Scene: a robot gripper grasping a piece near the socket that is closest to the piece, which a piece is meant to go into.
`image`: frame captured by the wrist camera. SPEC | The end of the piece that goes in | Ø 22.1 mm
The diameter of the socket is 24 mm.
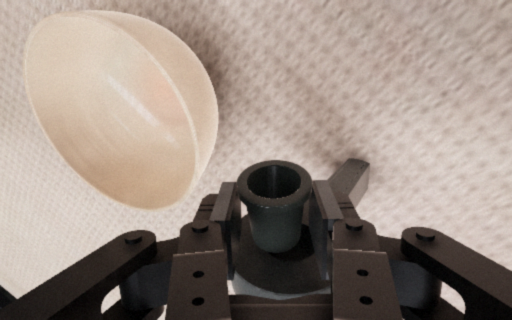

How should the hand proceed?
Swing the piece's tail end 2 deg farther from the camera, pivoting on its leading end. Shift the piece 6.4 mm right. Then slide it straight in.
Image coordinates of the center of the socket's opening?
[291, 240]
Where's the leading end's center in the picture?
[276, 236]
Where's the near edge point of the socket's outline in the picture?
[293, 261]
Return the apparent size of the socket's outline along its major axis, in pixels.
55 px
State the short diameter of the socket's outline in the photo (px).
39 px
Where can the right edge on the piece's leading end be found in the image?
[300, 235]
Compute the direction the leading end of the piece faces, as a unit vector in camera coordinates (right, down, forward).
[0.06, 0.82, 0.56]
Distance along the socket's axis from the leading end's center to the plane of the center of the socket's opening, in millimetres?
3.0 mm
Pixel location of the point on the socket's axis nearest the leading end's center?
[291, 235]
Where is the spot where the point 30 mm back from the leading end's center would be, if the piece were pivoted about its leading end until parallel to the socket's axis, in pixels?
[271, 179]
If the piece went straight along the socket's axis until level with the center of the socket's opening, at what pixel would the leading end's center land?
[276, 241]
